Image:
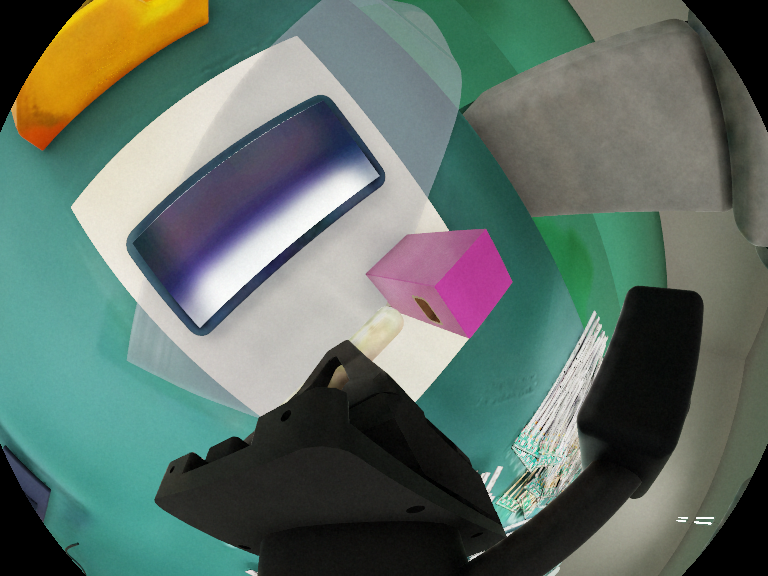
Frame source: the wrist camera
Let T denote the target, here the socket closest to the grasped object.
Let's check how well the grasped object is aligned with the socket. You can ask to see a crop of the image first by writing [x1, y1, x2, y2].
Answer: [300, 250, 450, 400]
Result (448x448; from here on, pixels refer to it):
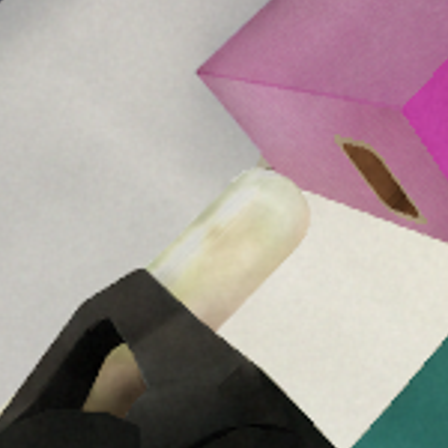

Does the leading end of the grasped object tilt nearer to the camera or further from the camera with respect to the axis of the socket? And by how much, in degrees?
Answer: further, 4°

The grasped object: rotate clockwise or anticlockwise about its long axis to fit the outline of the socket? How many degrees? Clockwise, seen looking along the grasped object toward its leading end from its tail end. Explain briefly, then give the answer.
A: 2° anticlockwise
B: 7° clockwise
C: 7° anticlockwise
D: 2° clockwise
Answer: Across its leading end, its midline runs from (278, 167) to (305, 207)
Matched to the socket, that would run from (276, 166) to (307, 208)
So it's rolled about 7° clockwise
Final answer: C

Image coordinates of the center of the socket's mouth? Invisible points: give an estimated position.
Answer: (380, 180)

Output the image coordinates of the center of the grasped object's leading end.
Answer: (292, 187)

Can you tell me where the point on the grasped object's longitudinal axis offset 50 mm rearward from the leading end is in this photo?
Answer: (100, 378)

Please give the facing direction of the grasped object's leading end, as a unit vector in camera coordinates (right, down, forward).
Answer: [0.68, -0.65, 0.32]

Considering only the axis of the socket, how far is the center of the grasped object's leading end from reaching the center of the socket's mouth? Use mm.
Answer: 13.0 mm

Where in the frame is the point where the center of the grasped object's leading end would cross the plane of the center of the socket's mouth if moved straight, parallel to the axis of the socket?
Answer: (337, 139)

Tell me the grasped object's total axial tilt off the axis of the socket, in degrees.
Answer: 4°
